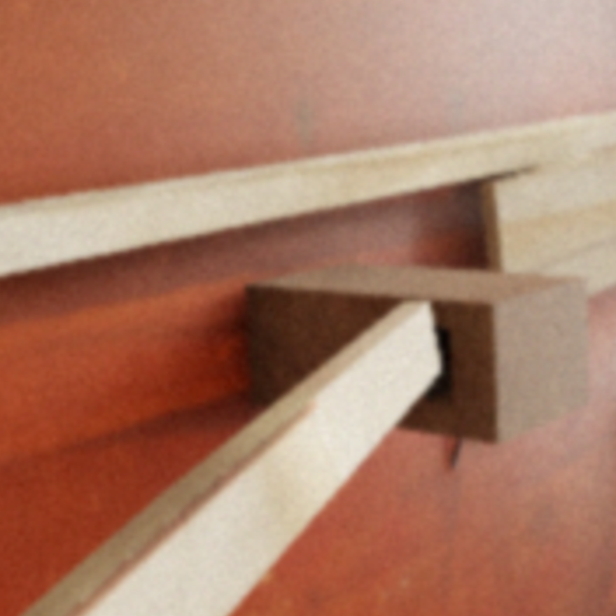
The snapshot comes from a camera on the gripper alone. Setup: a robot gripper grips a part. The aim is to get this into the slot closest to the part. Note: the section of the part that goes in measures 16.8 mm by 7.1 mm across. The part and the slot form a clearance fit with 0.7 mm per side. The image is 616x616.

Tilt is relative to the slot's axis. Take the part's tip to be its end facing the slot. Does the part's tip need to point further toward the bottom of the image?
Yes
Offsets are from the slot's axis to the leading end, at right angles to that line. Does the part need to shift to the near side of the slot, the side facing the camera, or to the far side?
far
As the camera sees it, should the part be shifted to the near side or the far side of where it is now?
the far side
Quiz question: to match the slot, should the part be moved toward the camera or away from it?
Away from it
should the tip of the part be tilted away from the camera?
no
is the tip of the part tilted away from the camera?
yes
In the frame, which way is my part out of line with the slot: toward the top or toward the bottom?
top
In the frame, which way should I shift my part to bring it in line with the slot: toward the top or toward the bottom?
bottom
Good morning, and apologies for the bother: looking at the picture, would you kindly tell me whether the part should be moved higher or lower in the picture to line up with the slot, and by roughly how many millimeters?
Lower, by 7 mm
